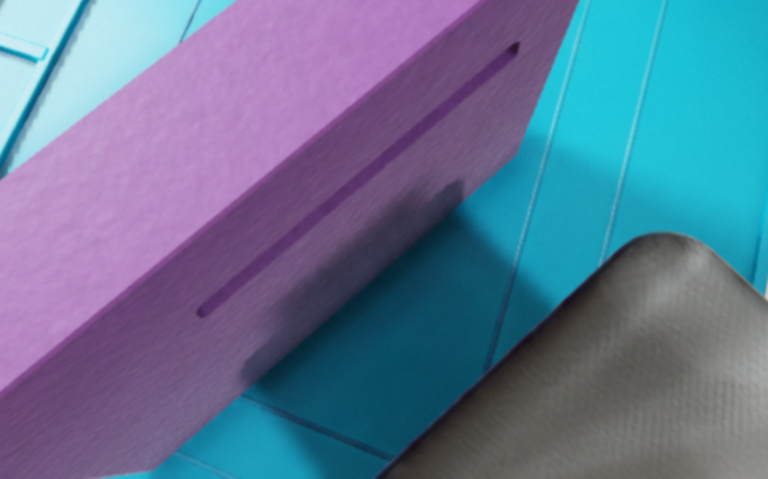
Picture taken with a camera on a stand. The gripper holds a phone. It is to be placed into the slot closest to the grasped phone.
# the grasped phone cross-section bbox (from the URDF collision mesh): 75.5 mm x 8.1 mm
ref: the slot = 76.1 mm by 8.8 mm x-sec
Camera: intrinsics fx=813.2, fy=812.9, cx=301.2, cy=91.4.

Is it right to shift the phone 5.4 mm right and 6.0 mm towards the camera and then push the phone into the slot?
No. That move goes the wrong way. Move the phone 5.4 mm right and 6.0 mm away from the camera. Then push it straight in.

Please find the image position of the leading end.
(493, 365)

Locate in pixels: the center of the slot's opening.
(365, 175)

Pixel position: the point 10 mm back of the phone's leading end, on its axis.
(541, 419)

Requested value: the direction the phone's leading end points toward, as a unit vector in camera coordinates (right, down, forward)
[-0.63, -0.68, 0.37]

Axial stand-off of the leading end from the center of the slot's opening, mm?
37.6 mm

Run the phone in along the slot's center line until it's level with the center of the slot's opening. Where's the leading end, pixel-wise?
(336, 189)

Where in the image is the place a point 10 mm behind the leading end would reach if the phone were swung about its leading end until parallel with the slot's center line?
(540, 419)
